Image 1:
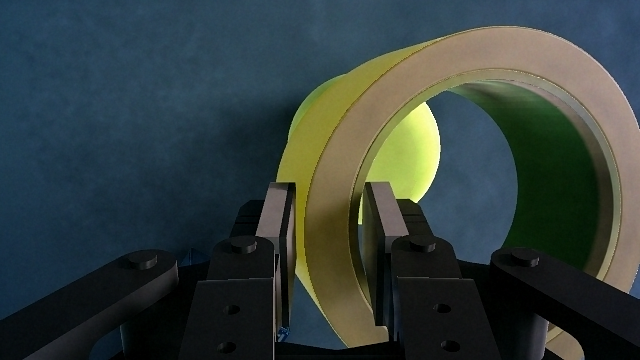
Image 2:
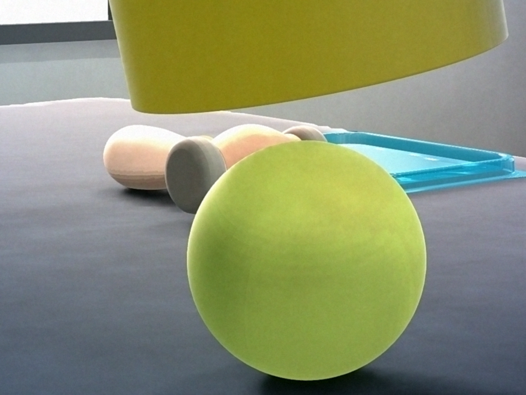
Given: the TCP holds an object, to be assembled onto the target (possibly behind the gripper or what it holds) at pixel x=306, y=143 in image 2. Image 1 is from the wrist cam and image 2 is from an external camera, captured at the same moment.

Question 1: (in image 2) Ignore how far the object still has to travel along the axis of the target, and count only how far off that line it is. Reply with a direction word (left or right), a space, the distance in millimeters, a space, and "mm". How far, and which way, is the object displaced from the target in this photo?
right 3.0 mm

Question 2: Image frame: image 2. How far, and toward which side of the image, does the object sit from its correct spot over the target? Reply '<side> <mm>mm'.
right 3.0mm

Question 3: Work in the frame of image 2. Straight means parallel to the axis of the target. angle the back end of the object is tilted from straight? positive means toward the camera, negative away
+2°

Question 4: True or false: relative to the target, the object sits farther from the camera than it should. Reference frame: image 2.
True

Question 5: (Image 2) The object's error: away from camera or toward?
Away from the camera.

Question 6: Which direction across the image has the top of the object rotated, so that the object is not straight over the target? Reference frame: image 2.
Left

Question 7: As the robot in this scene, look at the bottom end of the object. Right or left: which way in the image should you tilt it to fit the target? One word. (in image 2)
left
